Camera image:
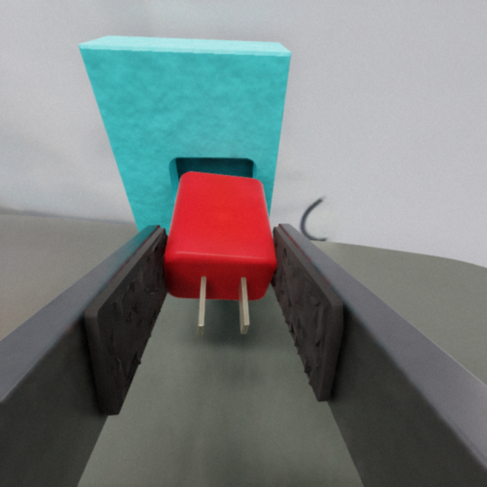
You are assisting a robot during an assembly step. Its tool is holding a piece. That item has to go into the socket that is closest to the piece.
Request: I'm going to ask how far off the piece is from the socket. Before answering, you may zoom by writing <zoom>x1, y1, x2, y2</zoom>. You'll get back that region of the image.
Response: <zoom>70, 50, 360, 340</zoom>
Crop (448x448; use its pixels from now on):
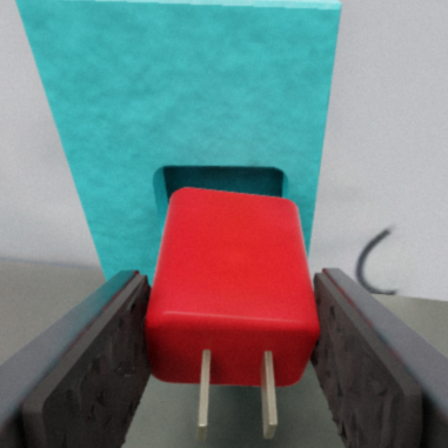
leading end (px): (232, 227)
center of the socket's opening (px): (222, 210)
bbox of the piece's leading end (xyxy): [170, 182, 300, 264]
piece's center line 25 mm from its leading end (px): (232, 287)
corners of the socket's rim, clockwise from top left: (149, 165), (290, 166), (283, 248), (164, 248)
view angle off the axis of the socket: 31°
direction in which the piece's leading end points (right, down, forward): [-0.05, -0.73, 0.68]
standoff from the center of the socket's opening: 4 mm
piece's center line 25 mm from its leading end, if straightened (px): (231, 282)
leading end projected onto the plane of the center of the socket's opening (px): (233, 220)
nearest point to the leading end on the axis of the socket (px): (222, 218)
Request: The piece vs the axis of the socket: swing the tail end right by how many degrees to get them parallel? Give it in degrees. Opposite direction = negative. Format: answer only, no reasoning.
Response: -1
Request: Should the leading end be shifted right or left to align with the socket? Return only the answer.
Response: left
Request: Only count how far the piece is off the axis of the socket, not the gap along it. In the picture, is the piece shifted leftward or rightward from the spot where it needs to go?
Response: It's shifted rightward.
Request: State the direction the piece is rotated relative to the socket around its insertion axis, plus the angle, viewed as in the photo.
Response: clockwise, 7°
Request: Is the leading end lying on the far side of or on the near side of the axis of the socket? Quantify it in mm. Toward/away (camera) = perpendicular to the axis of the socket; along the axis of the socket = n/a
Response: 3 mm to the far side
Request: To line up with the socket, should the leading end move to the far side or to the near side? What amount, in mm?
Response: 3 mm to the near side
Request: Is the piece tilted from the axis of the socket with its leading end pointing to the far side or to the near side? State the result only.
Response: near side
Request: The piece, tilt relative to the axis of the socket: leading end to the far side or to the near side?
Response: near side
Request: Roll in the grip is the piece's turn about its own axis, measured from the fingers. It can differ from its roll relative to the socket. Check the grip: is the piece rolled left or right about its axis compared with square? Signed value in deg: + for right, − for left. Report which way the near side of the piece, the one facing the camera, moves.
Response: 7
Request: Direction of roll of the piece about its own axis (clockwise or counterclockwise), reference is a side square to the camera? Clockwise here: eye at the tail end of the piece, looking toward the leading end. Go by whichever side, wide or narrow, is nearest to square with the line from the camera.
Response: clockwise
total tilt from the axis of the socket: 4°
